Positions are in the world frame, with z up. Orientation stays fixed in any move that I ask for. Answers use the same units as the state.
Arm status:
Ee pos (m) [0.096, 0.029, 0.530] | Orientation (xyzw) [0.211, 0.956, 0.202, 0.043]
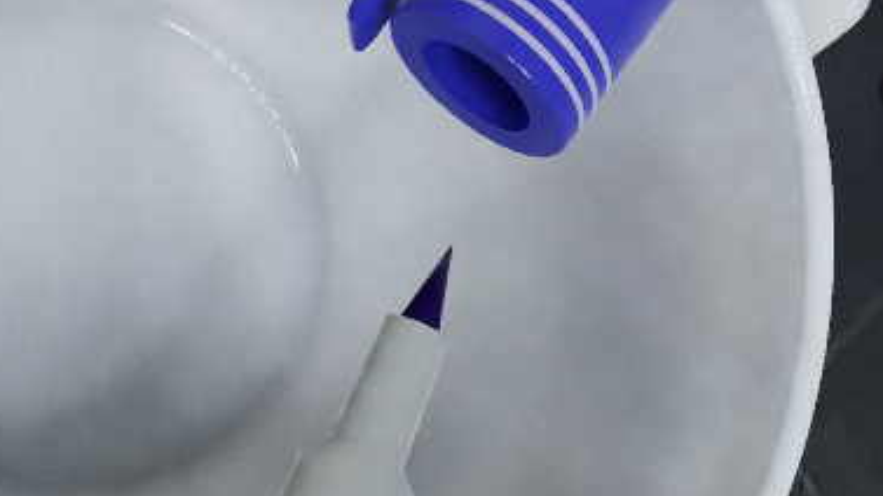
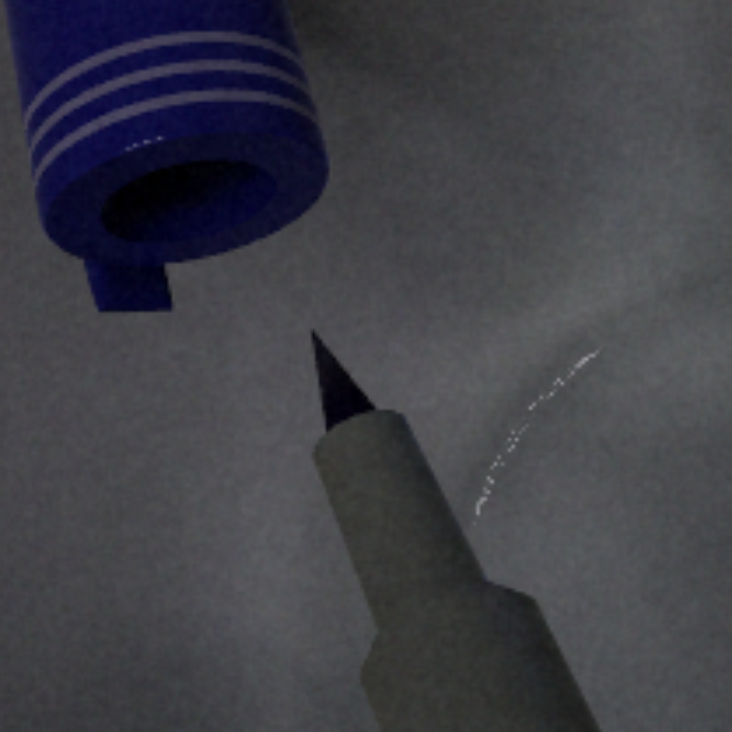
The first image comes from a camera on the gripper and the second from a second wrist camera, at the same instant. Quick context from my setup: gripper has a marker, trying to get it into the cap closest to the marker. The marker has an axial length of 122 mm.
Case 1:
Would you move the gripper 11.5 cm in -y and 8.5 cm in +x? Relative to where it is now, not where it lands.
[0.085, -0.115, 0.000]
